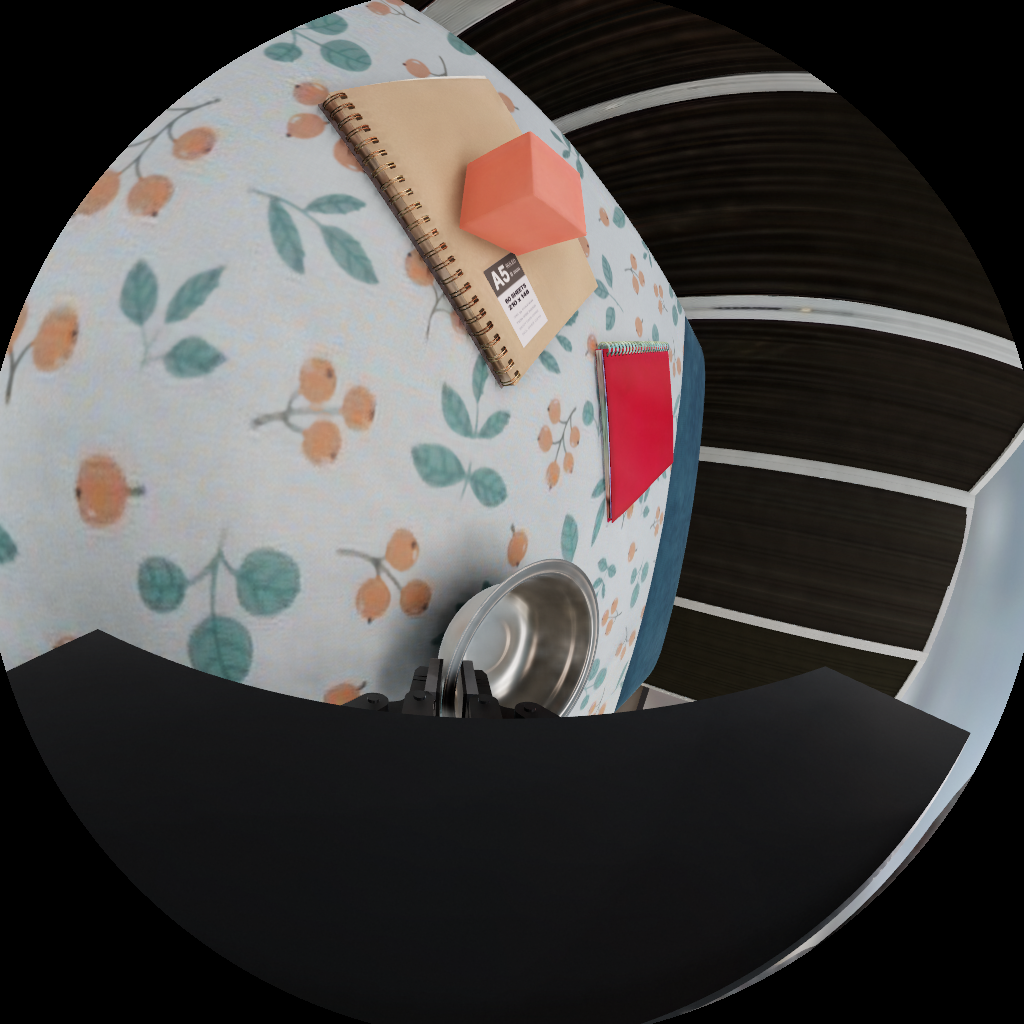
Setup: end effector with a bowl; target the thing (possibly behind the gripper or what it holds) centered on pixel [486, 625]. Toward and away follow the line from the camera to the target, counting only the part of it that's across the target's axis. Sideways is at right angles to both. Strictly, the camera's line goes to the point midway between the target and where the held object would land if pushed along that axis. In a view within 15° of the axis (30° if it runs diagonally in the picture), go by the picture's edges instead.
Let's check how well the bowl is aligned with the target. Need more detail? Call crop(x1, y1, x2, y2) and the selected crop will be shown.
crop(120, 360, 680, 920)
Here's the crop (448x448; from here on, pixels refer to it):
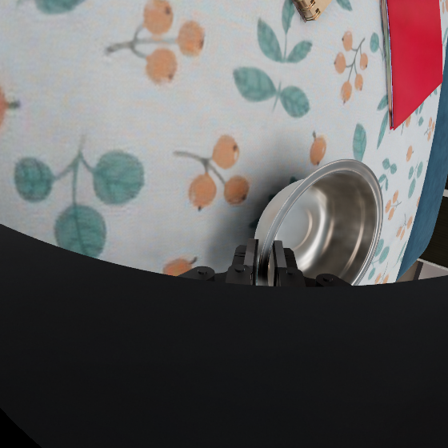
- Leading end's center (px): (292, 228)
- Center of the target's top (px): (293, 212)
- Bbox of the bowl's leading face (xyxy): [257, 187, 321, 267]
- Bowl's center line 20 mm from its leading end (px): (309, 237)
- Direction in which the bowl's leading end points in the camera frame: [-0.71, -0.08, 0.70]
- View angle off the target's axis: 53°
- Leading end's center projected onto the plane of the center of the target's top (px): (286, 225)
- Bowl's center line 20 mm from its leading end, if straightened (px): (310, 238)

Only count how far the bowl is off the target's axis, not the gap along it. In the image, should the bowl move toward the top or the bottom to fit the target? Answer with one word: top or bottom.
top

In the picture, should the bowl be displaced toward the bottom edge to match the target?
No

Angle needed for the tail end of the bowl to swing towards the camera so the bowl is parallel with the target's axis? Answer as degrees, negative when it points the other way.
-7

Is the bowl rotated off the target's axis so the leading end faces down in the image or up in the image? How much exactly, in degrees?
1° down
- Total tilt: 7°
